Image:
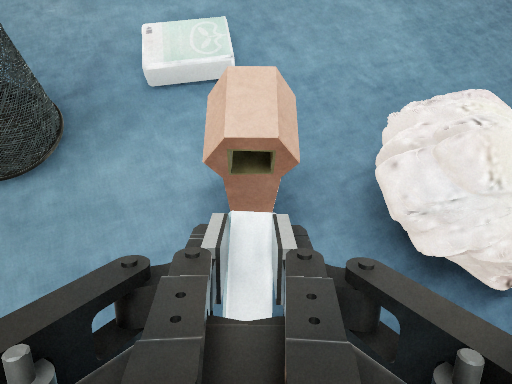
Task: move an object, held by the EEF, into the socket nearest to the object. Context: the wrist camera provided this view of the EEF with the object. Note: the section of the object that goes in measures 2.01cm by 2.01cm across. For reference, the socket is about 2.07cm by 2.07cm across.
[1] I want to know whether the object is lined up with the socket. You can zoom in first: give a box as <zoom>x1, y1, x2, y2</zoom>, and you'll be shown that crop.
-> <zoom>100, 114, 370, 384</zoom>
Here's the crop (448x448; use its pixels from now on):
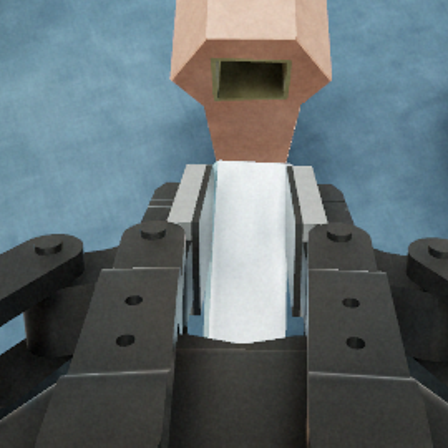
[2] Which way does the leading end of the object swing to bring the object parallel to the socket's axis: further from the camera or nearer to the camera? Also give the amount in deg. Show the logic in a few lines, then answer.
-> Leading end at (249, 165)
30 mm back along its center line: (248, 277)
If it were straight, that would be at (248, 273)
The difference has a component of 5.7 px further from the camera
At about 1.04 px/mm, that's 5.7 / 1.04 = 5.5 mm
Its rear end leans asin(5.5 / 30) = 11° that way, so its leading end points nearer to the camera
Answer: further, 11 degrees
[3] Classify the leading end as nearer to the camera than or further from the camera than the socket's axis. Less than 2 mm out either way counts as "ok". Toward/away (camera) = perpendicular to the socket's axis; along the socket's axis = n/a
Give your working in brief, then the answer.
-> Leading end at (249, 165), socket at (251, 81)
Gap along the axis ≈ 27.9 mm
Pushed straight in, it lands at (249, 80)
Its miss has a component of 0.4 px nearer to the camera
Scale that way ≈ 1.84 px/mm
Offset = 0.4 / 1.84 = 0.2 mm
Answer: ok
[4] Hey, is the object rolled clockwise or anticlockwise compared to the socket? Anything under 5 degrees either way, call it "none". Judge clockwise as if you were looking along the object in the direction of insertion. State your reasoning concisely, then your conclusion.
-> Across its leading end, its midline runs from (213, 163) to (283, 167)
Matched to the socket, that would run from (213, 165) to (284, 165)
So it's rolled about 11° clockwise
Answer: clockwise
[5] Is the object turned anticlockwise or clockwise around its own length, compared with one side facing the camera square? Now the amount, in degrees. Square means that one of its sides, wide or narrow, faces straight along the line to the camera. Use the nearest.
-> clockwise, 10 degrees
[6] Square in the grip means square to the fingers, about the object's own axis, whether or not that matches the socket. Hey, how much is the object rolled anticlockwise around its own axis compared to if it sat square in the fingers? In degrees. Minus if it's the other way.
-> -11
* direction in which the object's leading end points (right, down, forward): [0.00, -0.95, 0.31]
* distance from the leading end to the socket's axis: 0.4 mm
